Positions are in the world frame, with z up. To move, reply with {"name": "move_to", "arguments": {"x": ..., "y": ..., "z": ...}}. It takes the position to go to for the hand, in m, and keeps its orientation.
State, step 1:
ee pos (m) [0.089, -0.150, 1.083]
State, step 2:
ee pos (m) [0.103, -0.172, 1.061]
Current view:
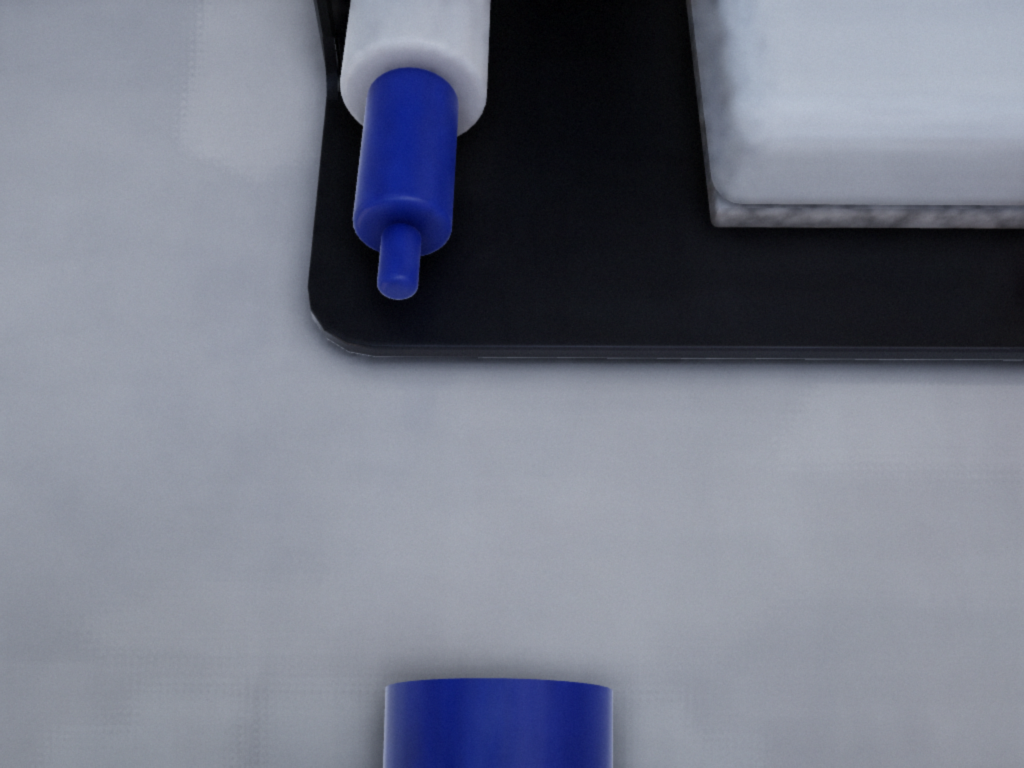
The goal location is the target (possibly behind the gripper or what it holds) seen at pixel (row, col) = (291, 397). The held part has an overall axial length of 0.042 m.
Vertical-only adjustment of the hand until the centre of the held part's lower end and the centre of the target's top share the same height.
{"name": "move_to", "arguments": {"x": 0.103, "y": -0.172, "z": 1.018}}

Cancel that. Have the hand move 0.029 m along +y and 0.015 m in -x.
{"name": "move_to", "arguments": {"x": 0.088, "y": -0.143, "z": 1.061}}
